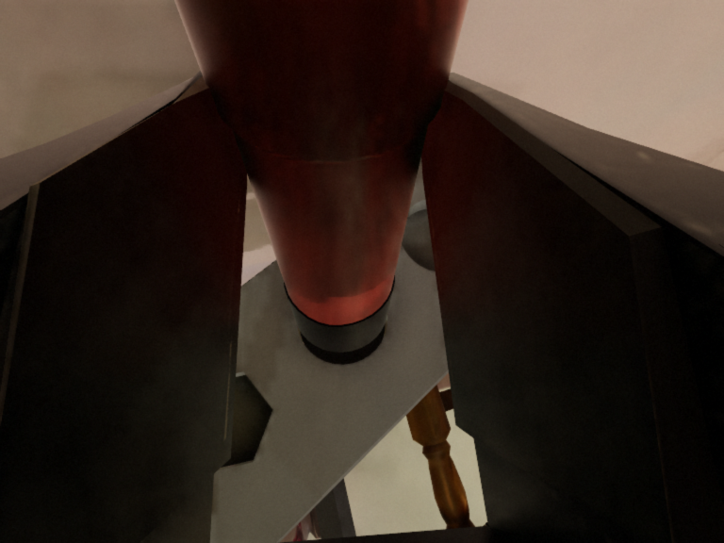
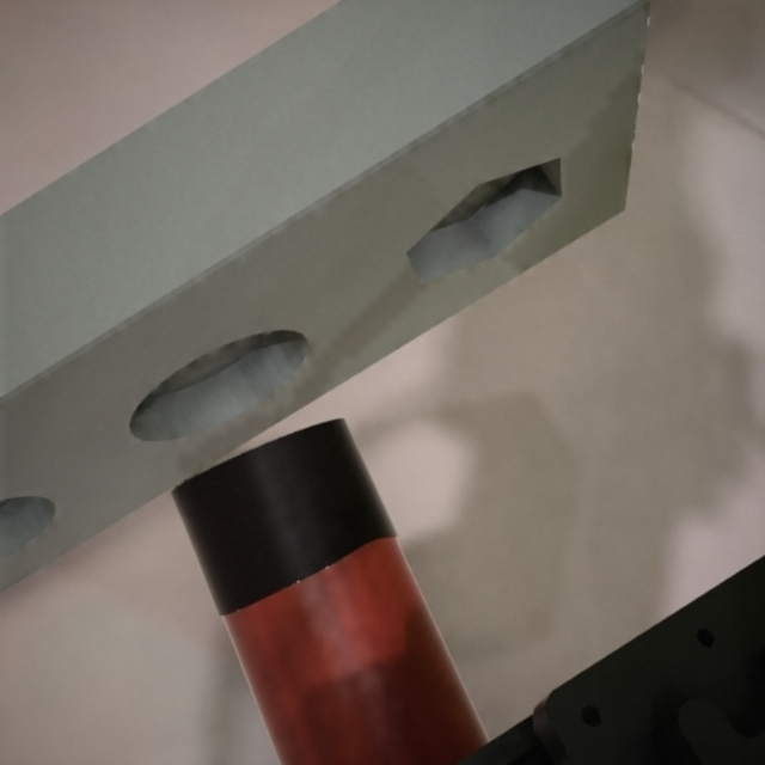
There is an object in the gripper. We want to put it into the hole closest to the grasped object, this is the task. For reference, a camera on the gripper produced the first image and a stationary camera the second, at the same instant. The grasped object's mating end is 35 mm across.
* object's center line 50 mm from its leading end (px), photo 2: (365, 708)
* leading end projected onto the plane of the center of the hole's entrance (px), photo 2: (222, 388)
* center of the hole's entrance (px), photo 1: (342, 318)
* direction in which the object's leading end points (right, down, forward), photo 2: [-0.40, -0.91, 0.10]
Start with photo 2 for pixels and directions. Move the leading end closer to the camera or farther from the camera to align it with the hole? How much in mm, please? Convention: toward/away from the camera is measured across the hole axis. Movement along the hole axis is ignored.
closer, 0.4 mm
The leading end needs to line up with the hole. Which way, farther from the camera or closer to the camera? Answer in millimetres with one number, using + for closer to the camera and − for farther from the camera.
0.4
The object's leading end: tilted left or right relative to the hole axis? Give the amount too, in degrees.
right, 6°
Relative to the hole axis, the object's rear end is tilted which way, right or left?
left
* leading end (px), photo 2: (258, 455)
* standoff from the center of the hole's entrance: 15.0 mm
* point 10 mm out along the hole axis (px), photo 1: (342, 312)
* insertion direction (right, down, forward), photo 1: [-0.04, 0.35, 0.94]
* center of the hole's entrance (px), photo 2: (221, 387)
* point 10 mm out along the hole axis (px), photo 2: (245, 432)
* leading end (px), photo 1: (341, 308)
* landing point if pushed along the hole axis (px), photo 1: (341, 317)
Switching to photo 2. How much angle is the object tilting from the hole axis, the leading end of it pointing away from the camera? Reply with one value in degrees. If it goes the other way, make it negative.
-11
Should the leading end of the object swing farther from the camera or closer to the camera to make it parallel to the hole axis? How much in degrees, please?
farther, 11°
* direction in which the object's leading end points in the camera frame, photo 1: [-0.02, 0.54, 0.84]
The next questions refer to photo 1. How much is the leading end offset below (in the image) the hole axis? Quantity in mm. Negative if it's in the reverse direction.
-0.3
